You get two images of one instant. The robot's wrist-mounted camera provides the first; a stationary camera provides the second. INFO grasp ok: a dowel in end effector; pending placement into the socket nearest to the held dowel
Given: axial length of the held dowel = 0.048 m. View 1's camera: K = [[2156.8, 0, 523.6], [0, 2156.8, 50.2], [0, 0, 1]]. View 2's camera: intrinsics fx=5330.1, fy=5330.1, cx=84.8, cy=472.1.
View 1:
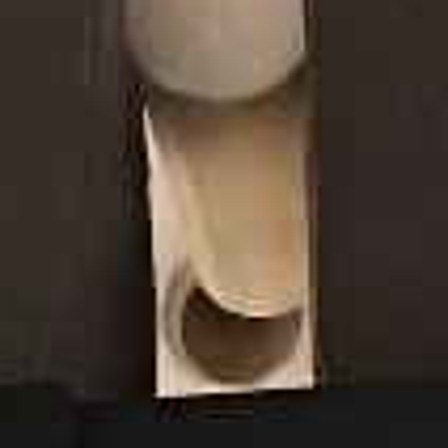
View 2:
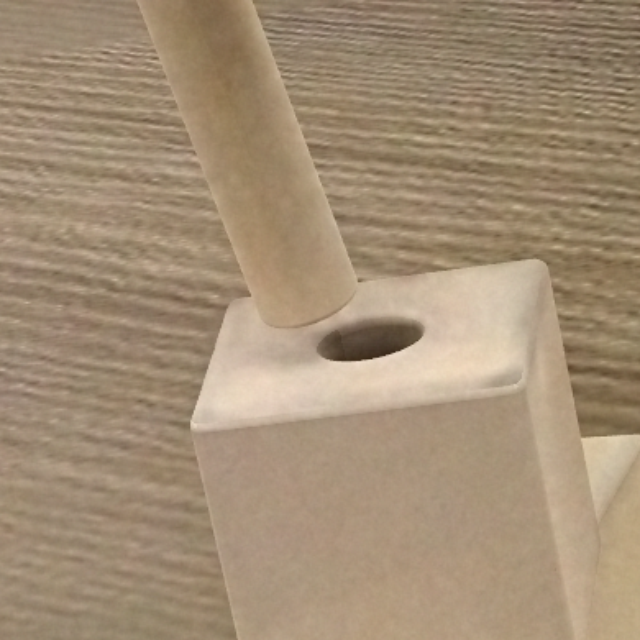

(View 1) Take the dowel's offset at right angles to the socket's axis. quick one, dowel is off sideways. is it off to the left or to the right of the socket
to the right

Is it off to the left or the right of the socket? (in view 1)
right

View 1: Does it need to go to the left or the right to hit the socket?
left

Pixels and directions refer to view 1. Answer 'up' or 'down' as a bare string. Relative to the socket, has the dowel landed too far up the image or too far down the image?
up

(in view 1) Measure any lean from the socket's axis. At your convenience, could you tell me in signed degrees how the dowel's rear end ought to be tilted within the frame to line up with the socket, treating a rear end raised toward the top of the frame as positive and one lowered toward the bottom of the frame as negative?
-10°

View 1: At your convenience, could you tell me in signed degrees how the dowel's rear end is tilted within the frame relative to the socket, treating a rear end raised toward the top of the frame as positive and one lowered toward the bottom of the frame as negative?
+10°

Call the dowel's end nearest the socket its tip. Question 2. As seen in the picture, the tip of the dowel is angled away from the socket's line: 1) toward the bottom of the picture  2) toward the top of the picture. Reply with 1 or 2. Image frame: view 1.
1

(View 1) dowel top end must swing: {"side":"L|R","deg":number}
{"side":"R","deg":2}

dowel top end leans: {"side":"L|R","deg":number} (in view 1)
{"side":"L","deg":2}
